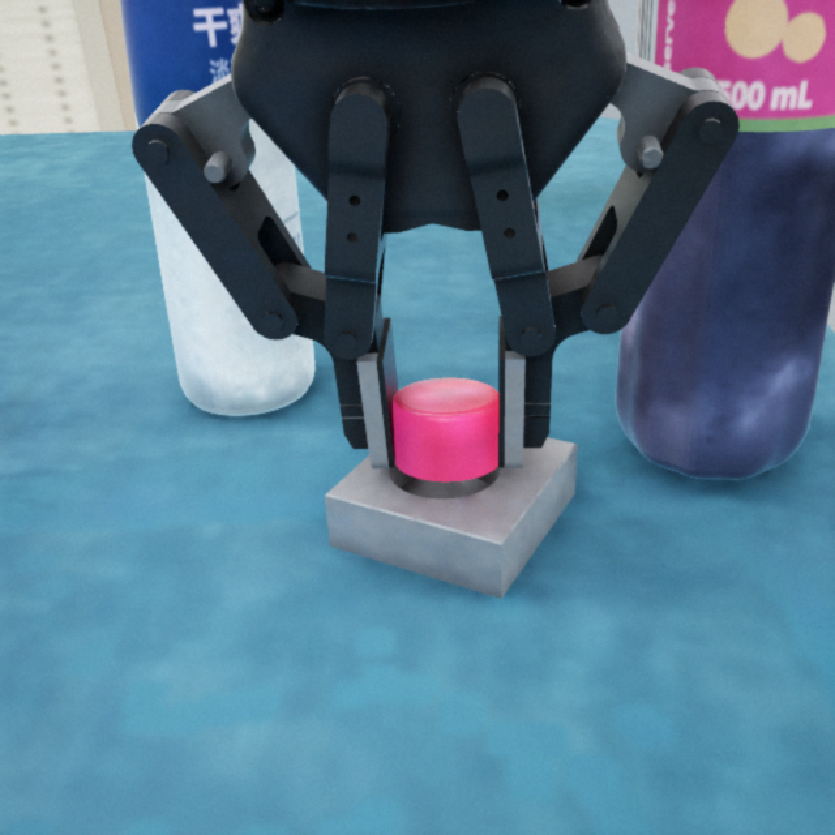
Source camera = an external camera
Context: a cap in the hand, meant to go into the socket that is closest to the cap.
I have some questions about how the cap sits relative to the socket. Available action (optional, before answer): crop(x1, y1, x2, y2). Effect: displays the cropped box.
crop(350, 340, 600, 590)
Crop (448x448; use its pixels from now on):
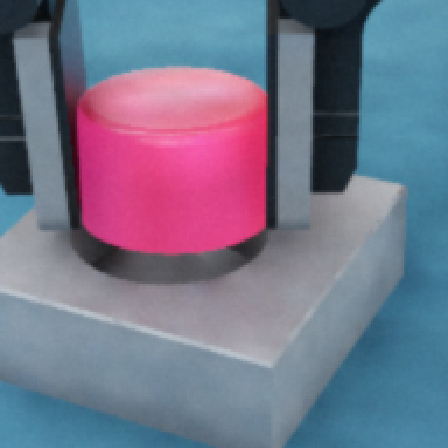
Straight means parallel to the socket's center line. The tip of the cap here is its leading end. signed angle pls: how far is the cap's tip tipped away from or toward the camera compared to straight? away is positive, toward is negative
-6°
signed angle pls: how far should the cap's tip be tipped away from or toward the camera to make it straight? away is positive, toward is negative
+6°
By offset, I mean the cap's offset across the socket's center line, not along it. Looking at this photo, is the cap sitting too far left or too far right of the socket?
It's sitting too far right.
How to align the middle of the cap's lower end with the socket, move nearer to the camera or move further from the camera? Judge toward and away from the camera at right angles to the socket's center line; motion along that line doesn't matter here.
Further
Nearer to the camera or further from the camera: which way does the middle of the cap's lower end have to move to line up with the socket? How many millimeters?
Further, 2.2 mm
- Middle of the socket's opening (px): (169, 229)
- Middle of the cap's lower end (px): (175, 211)
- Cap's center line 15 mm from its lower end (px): (173, 122)
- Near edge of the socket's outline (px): (170, 284)
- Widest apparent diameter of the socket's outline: 201 px
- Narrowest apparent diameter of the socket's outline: 106 px
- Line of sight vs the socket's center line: 58°
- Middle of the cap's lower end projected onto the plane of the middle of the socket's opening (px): (176, 236)
